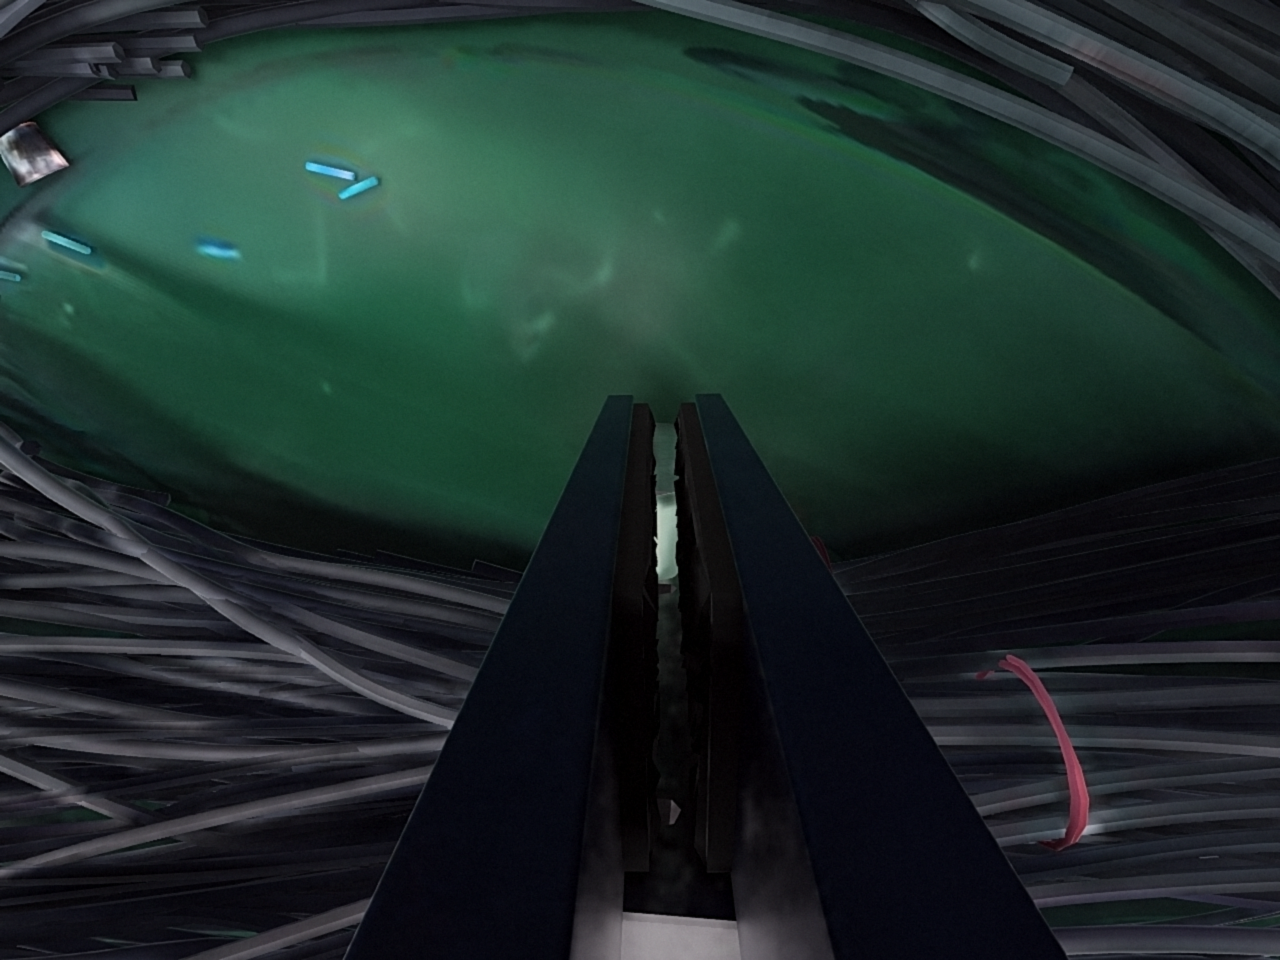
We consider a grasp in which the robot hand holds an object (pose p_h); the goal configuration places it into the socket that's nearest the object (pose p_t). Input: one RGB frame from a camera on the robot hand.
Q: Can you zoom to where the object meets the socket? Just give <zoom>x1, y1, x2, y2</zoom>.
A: <zoom>600, 450, 760, 610</zoom>
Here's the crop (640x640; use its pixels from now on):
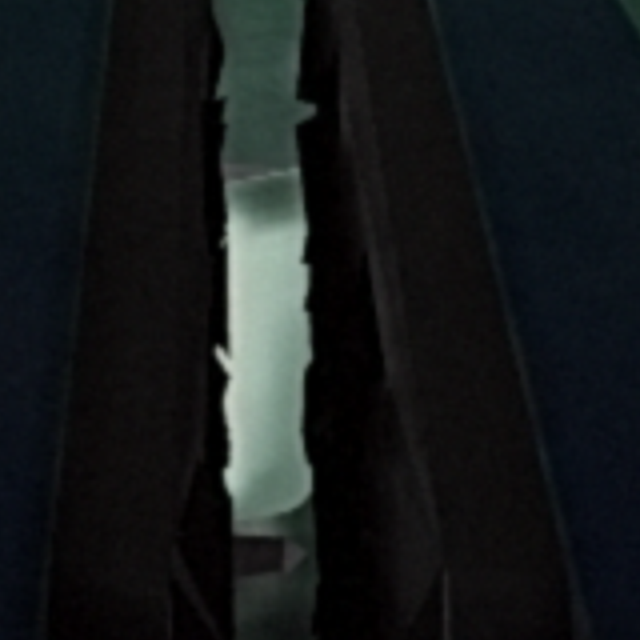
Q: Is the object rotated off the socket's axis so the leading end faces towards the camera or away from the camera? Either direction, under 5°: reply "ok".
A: ok
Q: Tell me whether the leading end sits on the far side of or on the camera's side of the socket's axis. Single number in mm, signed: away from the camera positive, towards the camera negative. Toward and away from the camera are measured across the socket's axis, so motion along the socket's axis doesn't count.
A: 2.0
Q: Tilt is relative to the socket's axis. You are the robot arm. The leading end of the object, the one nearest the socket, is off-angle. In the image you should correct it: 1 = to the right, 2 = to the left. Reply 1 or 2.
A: 2
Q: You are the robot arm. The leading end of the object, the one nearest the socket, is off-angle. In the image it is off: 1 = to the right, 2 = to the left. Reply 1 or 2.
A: 1
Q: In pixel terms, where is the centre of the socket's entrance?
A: [239, 554]
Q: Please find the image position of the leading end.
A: [258, 527]
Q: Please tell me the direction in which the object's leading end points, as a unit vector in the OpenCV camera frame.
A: [0.00, 0.95, 0.32]
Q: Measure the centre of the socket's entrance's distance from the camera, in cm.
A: 9.5 cm
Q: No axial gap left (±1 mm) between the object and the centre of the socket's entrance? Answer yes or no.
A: Yes
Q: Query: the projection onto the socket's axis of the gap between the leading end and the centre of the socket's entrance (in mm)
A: 0.1 mm
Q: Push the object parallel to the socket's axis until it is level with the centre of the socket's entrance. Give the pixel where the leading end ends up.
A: [257, 529]
